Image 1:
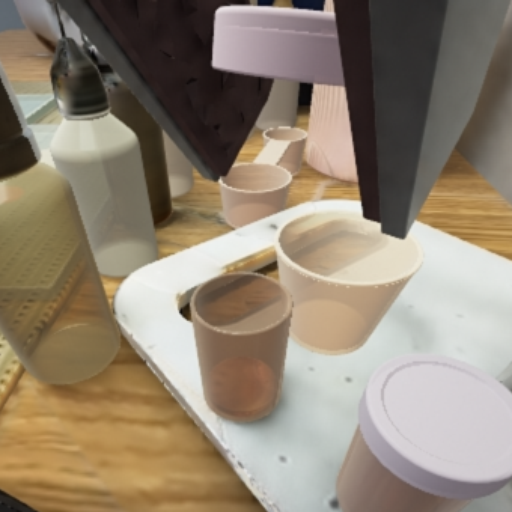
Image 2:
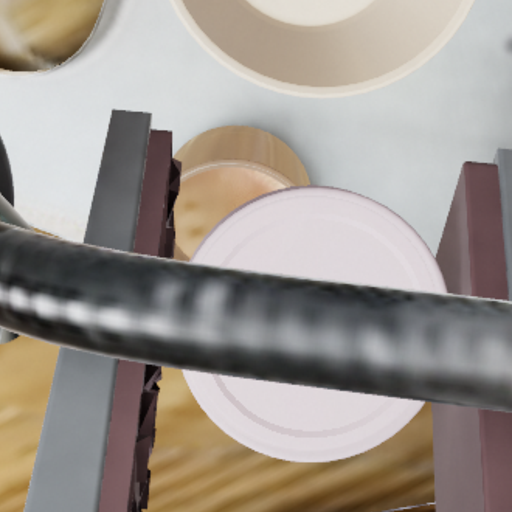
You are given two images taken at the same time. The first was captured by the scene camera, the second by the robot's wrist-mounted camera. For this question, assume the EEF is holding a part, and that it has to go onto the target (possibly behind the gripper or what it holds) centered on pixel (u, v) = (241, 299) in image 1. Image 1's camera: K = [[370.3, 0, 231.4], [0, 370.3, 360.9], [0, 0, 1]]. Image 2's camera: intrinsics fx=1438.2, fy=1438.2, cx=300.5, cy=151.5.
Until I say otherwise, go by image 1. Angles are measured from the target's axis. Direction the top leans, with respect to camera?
Away from the camera.

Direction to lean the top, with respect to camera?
Toward the camera.

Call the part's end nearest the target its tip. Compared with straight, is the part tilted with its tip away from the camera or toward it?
It's tilted with its tip toward the camera.

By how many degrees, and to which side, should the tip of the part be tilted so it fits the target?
5.2° to the right

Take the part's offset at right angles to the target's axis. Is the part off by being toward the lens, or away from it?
Toward the lens, 0.9 mm.

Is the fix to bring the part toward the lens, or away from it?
Away from the lens, 0.9 mm.

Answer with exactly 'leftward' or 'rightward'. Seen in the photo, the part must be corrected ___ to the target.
leftward

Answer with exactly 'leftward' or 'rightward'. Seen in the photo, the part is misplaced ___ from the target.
rightward
